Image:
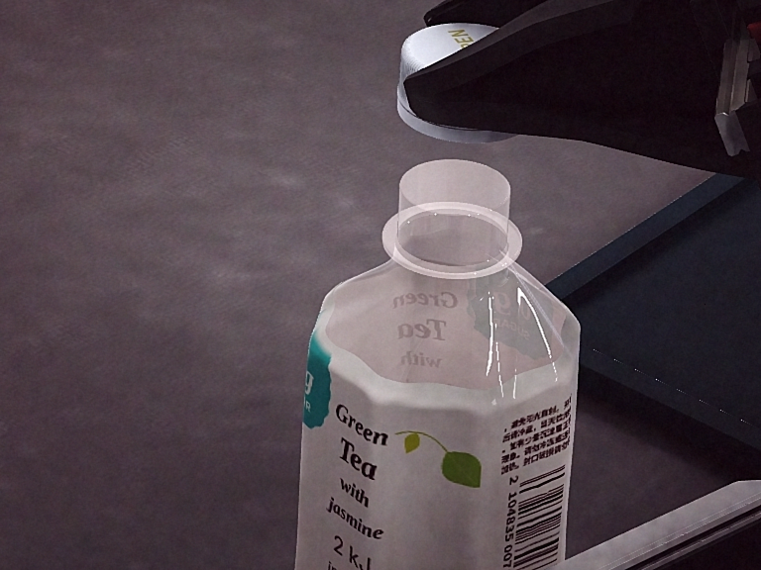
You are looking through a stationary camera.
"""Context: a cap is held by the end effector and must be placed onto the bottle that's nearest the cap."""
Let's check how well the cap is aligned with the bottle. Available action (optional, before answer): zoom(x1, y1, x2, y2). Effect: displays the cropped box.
zoom(350, 40, 560, 250)
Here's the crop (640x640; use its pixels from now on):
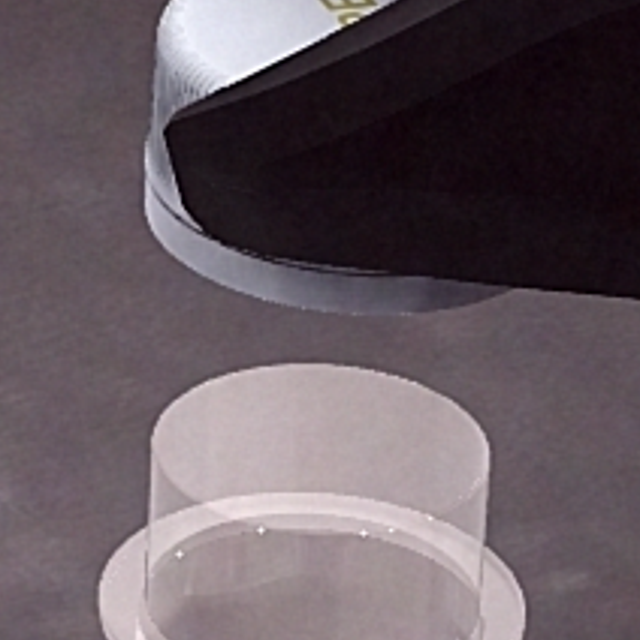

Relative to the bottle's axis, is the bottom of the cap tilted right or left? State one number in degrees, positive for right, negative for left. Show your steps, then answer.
Bottom at x=352, y=221
10 mm back along its center line: x=363, y=96
If it were straight, that would be at x=360, y=99
The difference has a component of 2.7 px right
At about 14.01 px/mm, that's 2.7 / 14.01 = 0.2 mm
Its top leans asin(0.2 / 10) = 1° that way, so its bottom points left
=> -1

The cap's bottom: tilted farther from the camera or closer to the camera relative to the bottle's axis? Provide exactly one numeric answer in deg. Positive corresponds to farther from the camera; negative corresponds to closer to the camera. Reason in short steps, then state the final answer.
If it were straight, the cap would be seen about 61° from end-on
It's seen about 64° from end-on
Its top leans 64 - 61 = 3° farther from the camera, so its bottom points closer to the camera
=> -3

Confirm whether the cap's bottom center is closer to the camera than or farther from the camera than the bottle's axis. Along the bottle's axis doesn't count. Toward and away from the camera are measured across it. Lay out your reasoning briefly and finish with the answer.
Bottom at x=352, y=221, bottle at x=321, y=445
Gap along the axis ≈ 14.9 mm
Pushed straight on, it lands at x=341, y=398
Its miss has a component of 48.3 px farther from the camera
Scale that way ≈ 7.0 px/mm
Offset = 48.3 / 7.0 = 6.9 mm
=> Farther

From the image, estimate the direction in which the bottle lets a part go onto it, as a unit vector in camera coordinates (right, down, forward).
[-0.04, 0.84, 0.54]

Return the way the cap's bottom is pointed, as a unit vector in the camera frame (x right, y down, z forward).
[-0.06, 0.87, 0.50]
